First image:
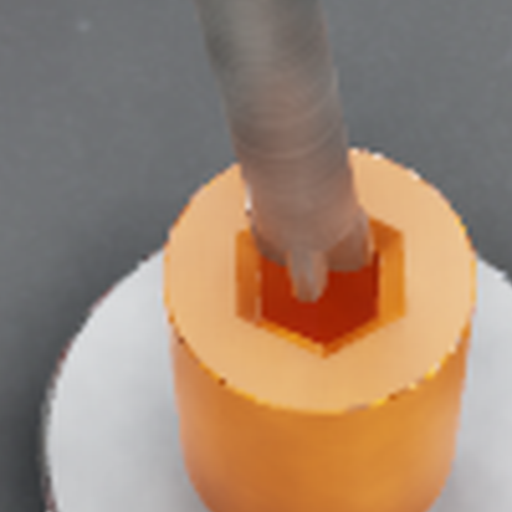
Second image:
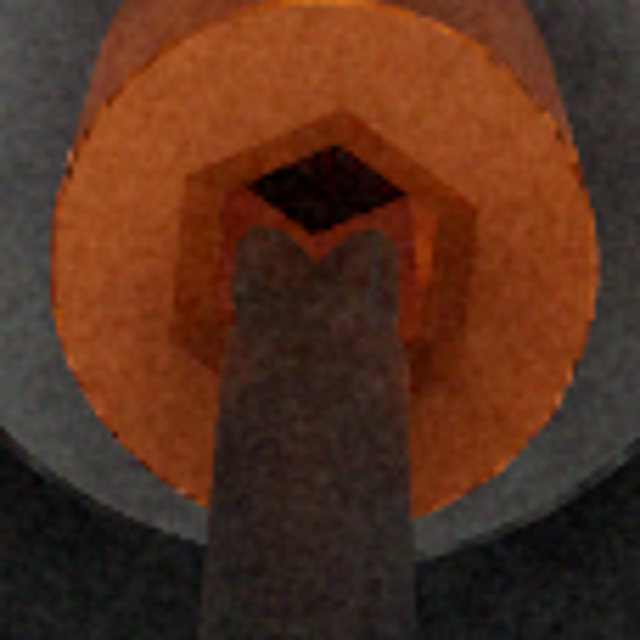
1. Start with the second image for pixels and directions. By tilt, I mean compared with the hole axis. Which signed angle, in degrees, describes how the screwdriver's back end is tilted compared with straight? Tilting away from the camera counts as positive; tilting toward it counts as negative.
+7°

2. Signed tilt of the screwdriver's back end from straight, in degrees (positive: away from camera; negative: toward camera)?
+7°

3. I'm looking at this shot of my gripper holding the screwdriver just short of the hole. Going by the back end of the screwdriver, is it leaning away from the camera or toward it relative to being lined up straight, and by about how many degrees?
Away from the camera, 7°
